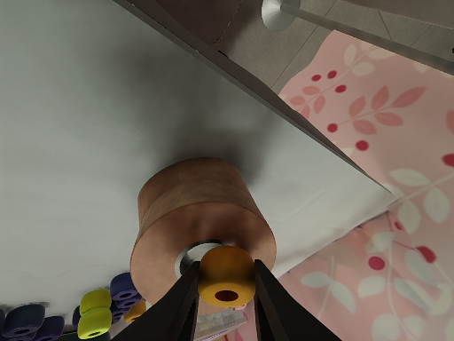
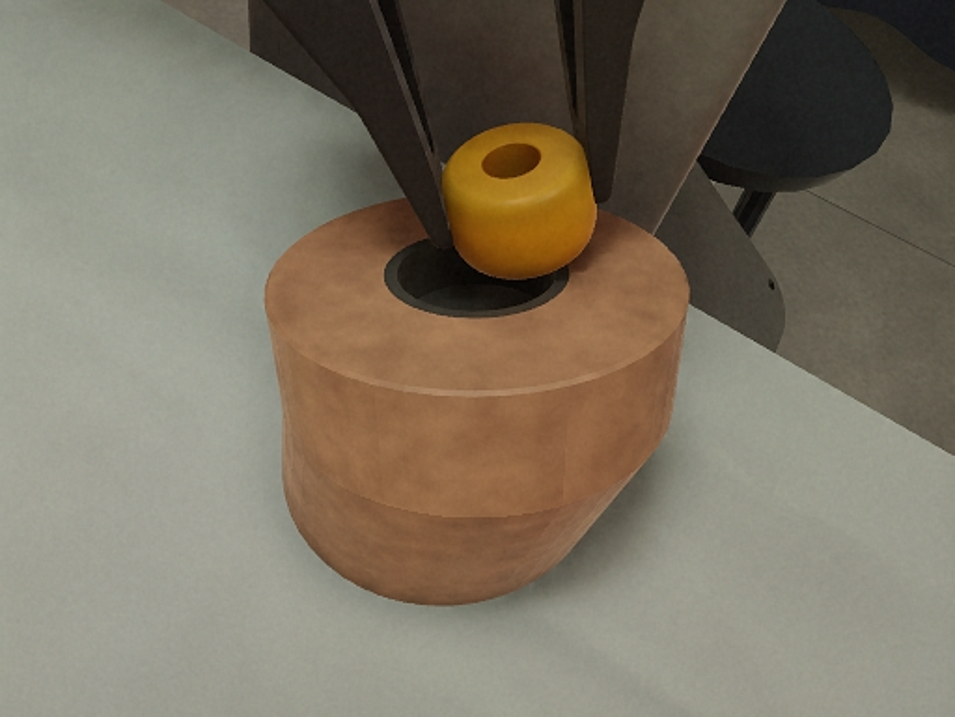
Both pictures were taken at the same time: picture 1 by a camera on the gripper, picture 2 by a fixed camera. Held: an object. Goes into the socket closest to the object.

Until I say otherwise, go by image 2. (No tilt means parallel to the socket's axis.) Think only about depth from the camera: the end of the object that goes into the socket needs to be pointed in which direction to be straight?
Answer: Toward the camera
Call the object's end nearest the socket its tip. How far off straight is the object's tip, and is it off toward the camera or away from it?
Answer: 14.4°, away from the camera
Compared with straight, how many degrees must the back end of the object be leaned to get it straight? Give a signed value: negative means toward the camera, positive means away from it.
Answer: +14.4°
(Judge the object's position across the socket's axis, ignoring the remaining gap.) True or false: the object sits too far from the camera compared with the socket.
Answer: True
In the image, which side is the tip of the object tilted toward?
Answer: Right
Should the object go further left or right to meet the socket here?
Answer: left
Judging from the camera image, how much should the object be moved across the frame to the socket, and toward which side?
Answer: 9.5 mm toward the left
